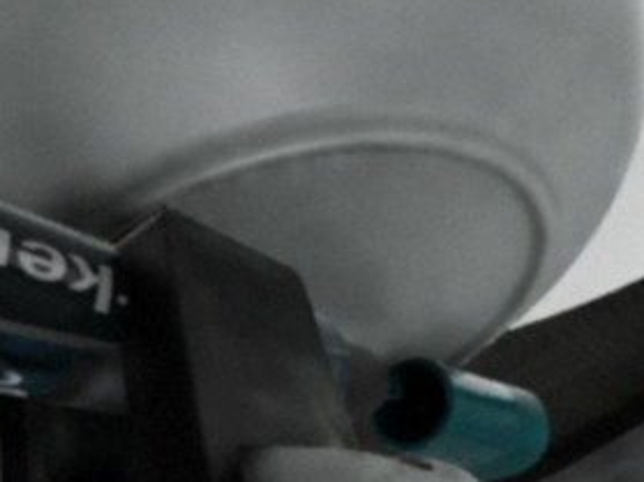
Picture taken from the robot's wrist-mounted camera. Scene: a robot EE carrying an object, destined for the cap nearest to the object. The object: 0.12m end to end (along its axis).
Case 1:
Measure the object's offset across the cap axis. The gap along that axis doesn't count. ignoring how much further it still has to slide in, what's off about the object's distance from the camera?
it's too close

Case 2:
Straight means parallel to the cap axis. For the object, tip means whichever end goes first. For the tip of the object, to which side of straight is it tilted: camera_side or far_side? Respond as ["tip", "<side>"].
["tip", "far_side"]

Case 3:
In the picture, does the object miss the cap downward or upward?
It misses upward in the picture.

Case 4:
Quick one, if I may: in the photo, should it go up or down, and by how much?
Down, 1 mm

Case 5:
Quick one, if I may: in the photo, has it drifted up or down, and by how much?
Up, 1 mm

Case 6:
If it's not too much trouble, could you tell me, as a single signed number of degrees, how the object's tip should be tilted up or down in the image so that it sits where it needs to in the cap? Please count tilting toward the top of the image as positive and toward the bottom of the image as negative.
-5°

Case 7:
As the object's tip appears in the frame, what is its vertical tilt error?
Tip tilted up

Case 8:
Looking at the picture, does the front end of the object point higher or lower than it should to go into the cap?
higher
